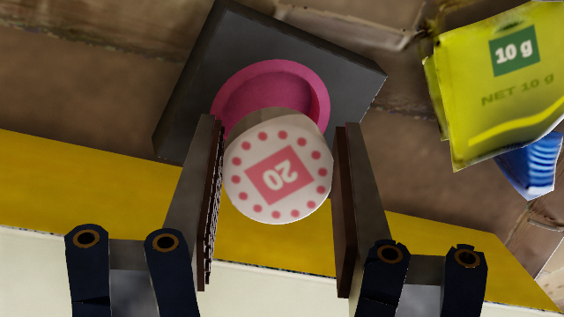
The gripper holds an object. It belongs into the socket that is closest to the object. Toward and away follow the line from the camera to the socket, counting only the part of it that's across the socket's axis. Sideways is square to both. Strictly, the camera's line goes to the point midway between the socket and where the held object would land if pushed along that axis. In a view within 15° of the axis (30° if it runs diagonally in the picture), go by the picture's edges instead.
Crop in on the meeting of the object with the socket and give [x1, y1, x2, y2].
[120, 30, 350, 260]
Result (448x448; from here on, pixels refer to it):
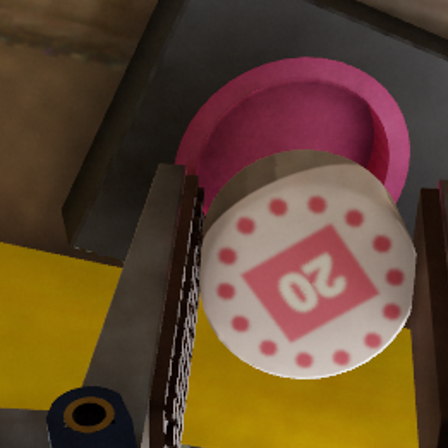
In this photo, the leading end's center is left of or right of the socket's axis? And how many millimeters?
5 mm left
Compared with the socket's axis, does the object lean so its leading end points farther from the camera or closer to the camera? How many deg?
13° farther
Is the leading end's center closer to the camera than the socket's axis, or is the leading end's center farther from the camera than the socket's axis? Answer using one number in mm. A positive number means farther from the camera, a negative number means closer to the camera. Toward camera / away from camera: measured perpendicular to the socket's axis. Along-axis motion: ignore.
2
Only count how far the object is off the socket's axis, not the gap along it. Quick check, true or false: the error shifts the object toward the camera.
False
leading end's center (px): [302, 246]
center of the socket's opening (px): [294, 170]
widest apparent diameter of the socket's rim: 199 px
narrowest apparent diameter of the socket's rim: 169 px
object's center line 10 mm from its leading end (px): [307, 270]
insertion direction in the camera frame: [-0.26, -0.52, 0.82]
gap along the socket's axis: 20 mm
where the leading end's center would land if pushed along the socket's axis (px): [274, 190]
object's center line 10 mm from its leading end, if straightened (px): [317, 278]
